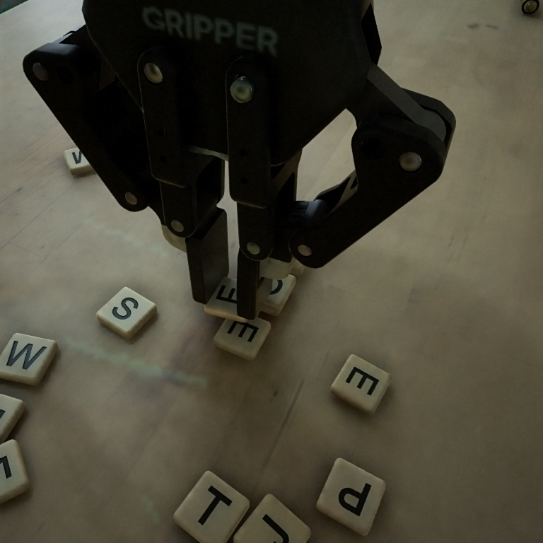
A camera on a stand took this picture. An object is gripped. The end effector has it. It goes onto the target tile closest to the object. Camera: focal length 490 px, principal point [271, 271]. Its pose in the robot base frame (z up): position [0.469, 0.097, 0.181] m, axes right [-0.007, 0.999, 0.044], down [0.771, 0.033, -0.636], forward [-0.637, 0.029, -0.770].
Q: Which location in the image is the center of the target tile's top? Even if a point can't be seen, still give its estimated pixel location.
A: [242, 330]
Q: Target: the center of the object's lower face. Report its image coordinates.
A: [232, 301]
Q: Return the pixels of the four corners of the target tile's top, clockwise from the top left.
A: [232, 305], [272, 322], [252, 357], [211, 339]
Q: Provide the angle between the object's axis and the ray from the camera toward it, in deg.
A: 39°
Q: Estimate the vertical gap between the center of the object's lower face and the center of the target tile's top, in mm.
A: 4.7 mm
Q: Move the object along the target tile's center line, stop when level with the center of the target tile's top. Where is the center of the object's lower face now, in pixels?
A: [232, 307]
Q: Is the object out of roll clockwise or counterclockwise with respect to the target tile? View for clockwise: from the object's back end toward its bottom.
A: Counterclockwise
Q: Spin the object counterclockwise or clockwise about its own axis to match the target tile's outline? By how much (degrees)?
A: Clockwise, 8°
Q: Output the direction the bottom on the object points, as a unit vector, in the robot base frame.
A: [0.04, 0.02, -1.00]
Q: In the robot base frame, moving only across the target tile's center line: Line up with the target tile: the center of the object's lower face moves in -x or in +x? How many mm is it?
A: +x, 11.6 mm
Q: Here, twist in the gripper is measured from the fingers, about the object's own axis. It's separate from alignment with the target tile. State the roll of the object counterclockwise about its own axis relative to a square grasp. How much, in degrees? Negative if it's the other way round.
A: +7
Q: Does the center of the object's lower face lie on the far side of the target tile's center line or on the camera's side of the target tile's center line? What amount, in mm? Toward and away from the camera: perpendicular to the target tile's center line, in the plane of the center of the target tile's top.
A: Far side, 11.9 mm
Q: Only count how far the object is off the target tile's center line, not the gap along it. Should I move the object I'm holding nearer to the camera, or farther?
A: I should move it nearer.
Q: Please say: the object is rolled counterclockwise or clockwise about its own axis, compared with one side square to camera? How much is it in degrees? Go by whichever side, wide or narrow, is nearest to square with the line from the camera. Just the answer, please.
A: Clockwise, 22°
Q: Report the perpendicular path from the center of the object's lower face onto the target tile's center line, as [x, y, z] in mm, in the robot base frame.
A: [11.6, 4.9, 0.0]
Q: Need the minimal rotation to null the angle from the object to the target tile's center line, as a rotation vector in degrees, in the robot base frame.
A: [-1, 2, 0]
